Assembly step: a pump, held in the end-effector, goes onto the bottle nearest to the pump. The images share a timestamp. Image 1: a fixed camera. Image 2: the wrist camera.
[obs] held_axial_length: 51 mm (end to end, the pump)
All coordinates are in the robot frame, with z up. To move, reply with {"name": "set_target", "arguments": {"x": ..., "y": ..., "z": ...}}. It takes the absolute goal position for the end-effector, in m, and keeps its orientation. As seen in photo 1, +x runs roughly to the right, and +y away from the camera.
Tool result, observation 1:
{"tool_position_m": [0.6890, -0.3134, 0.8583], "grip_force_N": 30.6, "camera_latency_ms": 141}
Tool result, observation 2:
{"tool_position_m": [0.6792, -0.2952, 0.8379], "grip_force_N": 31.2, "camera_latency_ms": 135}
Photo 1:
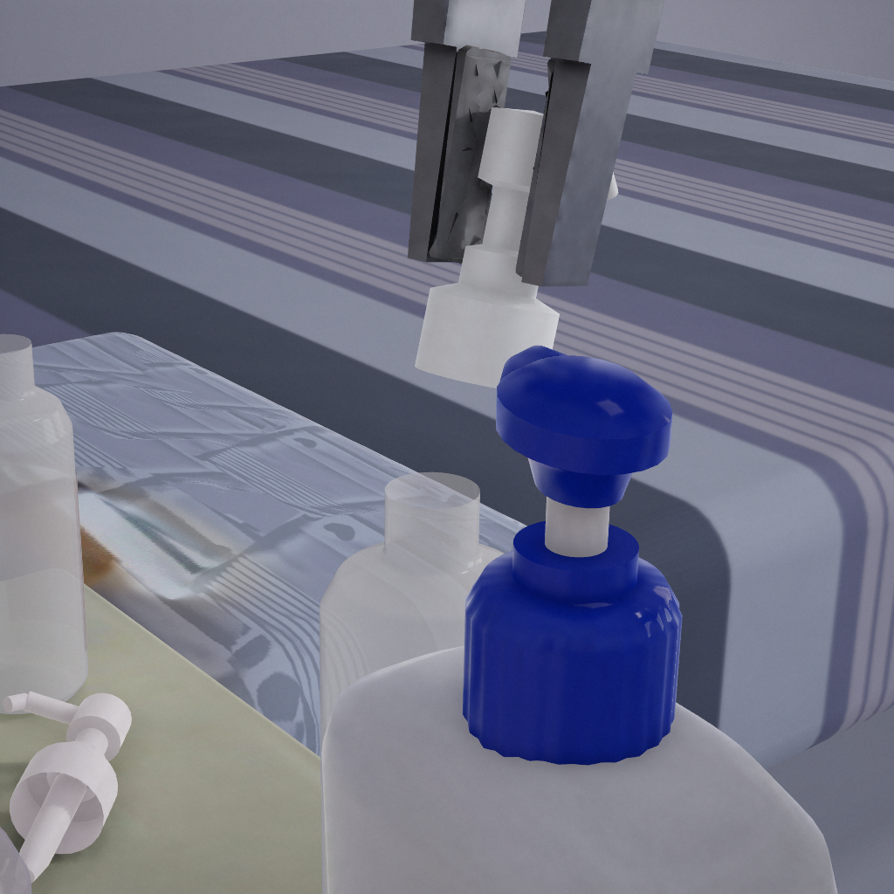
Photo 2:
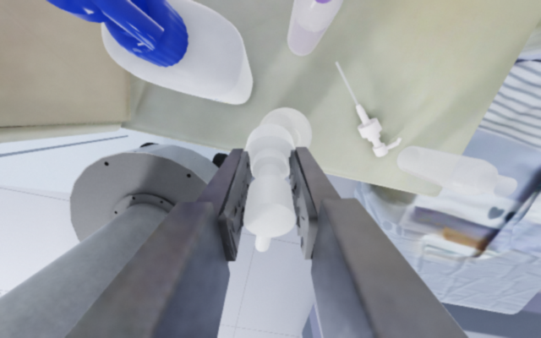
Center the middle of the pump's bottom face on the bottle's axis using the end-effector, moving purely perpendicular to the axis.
{"name": "set_target", "arguments": {"x": 0.6696, "y": -0.2890, "z": 0.8379}}

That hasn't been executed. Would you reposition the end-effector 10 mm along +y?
{"name": "set_target", "arguments": {"x": 0.6792, "y": -0.2852, "z": 0.8379}}
